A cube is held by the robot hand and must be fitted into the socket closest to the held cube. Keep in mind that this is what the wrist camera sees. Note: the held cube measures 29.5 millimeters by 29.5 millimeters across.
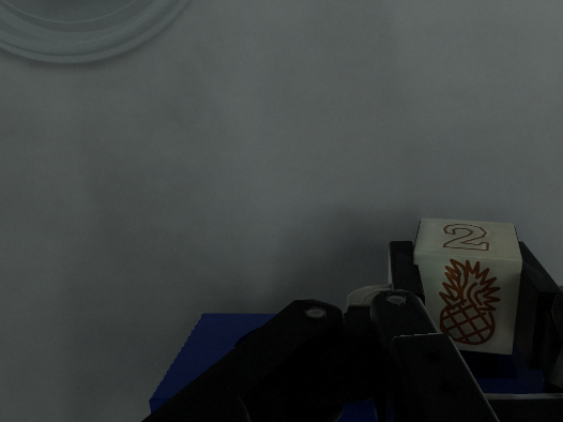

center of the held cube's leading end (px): (460, 324)
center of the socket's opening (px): (458, 348)
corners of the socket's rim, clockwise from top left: (407, 323), (498, 323), (519, 378), (412, 377)
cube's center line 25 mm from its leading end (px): (466, 250)
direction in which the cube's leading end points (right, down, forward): [0.00, 0.94, 0.35]
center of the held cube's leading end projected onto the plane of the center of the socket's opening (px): (459, 344)
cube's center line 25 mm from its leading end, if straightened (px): (464, 250)

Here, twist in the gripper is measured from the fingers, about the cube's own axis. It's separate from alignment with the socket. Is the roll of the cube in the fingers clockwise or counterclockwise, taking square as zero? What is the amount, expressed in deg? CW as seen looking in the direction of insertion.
clockwise, 10°

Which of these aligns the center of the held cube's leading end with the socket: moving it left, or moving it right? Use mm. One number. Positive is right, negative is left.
-0.1

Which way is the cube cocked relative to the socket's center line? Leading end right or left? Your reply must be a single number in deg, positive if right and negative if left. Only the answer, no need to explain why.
-1

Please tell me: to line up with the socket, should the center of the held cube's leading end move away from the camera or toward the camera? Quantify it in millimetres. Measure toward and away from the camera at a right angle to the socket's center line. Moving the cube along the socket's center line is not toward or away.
toward, 2.5 mm

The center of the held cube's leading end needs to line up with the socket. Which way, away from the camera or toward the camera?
toward

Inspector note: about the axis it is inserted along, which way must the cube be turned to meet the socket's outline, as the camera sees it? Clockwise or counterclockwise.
counterclockwise

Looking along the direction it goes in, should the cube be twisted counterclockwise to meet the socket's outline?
Yes.
